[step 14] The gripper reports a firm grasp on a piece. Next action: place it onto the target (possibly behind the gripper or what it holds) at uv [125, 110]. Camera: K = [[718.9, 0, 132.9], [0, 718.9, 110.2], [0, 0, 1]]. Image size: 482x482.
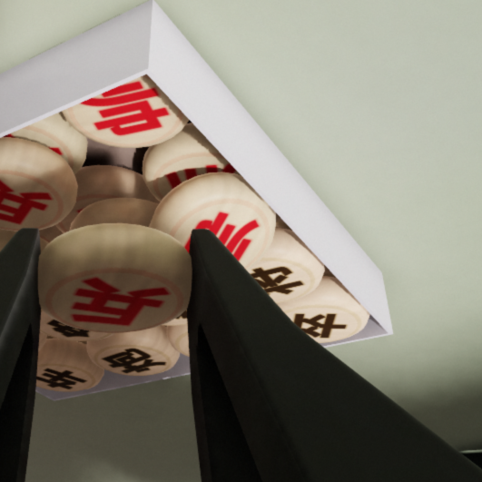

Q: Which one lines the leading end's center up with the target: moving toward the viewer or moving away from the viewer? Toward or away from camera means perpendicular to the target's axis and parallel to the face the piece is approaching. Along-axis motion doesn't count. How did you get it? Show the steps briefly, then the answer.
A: Leading end at (114, 259), target at (125, 110)
Gap along the axis ≈ 28.9 mm
Pushed straight on, it lands at (126, 125)
Its miss has a component of 14.7 px away from the viewer
Scale that way ≈ 3.41 px/mm
Offset = 14.7 / 3.41 = 4.3 mm
Final answer: Toward
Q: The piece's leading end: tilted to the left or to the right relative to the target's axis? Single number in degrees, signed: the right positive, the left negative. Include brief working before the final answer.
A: Leading end at (114, 259)
10 mm back along its center line: (114, 315)
If it were straight, that would be at (109, 315)
The difference has a component of 4.8 px to the right
At about 6.37 px/mm, that's 4.8 / 6.37 = 0.8 mm
Its tail end leans asin(0.8 / 10) = 5° that way, so its leading end points to the left
Final answer: -5
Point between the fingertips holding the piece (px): (114, 258)
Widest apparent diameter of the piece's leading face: 152 px
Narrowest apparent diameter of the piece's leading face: 78 px
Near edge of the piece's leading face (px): (118, 216)
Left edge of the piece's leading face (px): (38, 257)
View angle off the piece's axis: 60 degrees
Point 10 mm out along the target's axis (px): (121, 152)
